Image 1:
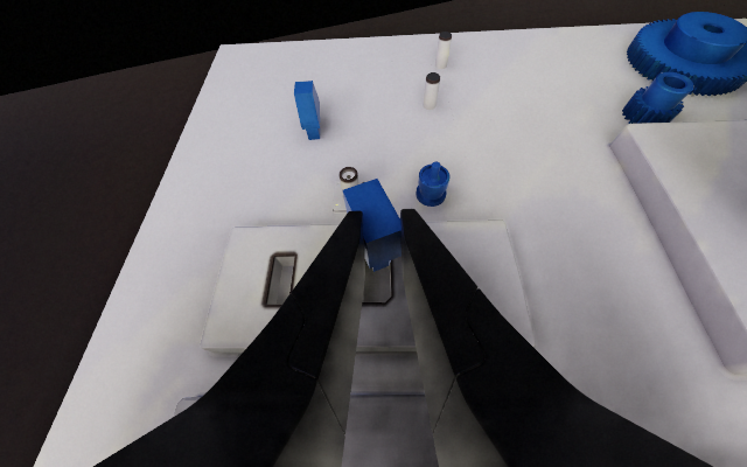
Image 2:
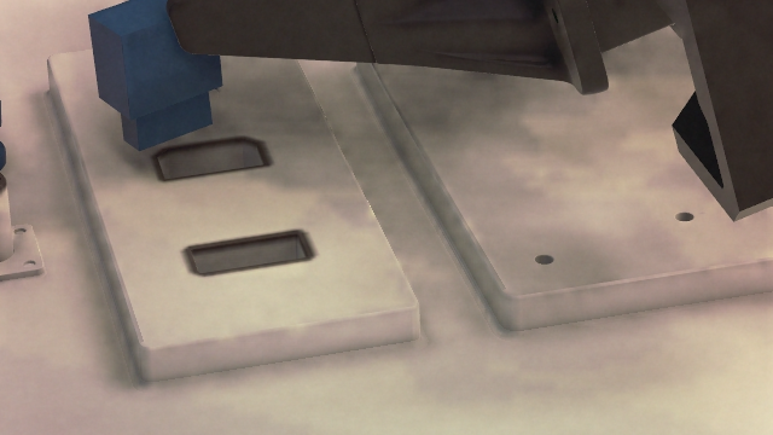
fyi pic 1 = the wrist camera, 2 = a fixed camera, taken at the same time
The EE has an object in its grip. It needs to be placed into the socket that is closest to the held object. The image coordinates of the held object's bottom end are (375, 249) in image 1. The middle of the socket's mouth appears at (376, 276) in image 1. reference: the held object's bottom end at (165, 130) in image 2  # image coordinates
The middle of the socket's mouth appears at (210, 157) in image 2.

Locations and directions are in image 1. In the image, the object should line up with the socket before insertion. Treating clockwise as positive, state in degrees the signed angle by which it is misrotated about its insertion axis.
-21.8°
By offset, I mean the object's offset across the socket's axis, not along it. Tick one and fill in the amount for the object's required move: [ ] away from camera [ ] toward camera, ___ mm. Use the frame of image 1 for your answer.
Toward camera, 8 mm
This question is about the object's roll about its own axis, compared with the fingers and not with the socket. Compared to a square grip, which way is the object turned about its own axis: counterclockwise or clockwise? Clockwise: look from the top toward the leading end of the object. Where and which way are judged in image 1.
Counterclockwise
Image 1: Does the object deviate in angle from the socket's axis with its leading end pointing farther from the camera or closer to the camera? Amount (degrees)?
Closer, 1.6 degrees
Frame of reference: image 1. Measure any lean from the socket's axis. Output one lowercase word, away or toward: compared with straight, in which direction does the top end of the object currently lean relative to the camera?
away
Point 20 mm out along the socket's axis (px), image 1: (373, 254)
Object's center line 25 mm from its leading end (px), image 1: (372, 210)
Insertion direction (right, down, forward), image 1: [0.05, 0.49, 0.87]
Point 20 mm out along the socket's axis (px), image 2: (204, 65)
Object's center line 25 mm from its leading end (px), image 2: (153, 13)
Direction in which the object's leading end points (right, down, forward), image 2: [0.05, 0.86, 0.51]
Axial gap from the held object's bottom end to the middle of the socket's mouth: 7 mm
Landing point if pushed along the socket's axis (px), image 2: (168, 163)
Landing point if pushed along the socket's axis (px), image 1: (376, 257)
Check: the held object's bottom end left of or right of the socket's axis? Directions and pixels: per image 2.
Left
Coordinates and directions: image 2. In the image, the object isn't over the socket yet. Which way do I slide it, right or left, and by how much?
Right, 8 mm
